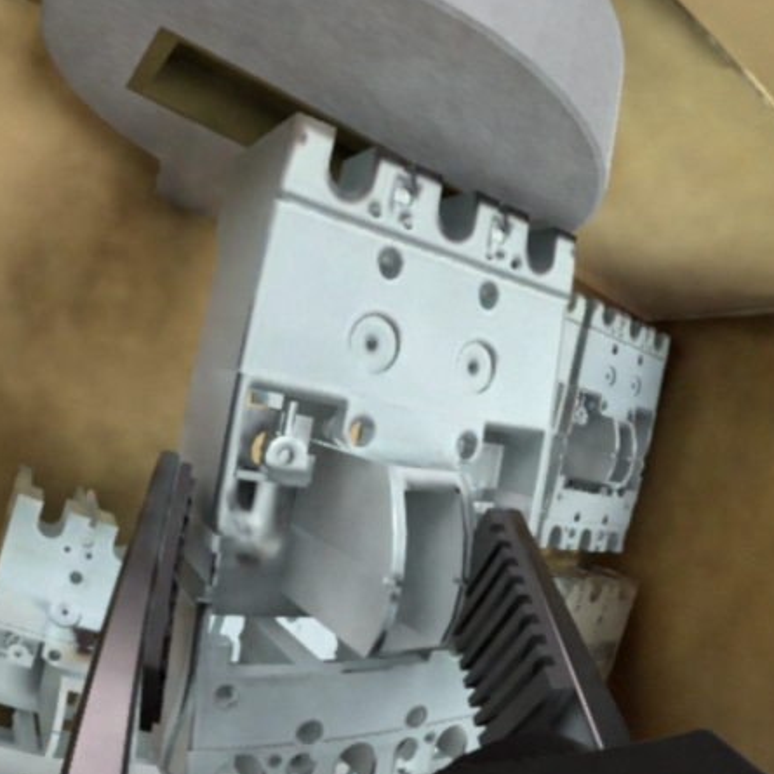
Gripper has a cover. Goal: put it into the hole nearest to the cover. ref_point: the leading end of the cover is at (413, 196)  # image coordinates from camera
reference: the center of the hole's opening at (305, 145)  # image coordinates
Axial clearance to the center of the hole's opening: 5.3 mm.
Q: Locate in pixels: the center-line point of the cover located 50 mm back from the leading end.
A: (373, 420)
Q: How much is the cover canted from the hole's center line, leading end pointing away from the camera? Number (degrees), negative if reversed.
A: 0
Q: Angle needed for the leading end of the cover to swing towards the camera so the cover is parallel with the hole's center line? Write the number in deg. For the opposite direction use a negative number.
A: 0
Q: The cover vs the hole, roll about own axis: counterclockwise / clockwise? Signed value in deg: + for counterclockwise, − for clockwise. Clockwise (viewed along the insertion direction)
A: 1
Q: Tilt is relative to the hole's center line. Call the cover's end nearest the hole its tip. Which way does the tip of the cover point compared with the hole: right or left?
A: Left
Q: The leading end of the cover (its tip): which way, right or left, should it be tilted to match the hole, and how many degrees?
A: Right, 6°
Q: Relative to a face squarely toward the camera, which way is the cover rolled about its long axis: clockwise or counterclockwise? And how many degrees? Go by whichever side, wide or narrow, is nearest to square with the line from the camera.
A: Clockwise, 33°
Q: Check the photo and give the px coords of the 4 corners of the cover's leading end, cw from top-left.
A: (235, 156), (297, 112), (576, 236), (486, 251)
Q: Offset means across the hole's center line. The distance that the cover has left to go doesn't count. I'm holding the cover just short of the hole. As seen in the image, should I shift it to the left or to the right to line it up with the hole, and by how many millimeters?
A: To the left, 27.1 mm
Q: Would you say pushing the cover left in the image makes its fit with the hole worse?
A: No
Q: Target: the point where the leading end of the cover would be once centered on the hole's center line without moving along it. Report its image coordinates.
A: (298, 165)
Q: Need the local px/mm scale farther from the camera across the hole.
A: 1.6
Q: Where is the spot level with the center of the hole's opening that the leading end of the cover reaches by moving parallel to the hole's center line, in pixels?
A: (419, 175)
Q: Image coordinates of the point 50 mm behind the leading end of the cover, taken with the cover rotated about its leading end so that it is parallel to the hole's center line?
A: (349, 414)
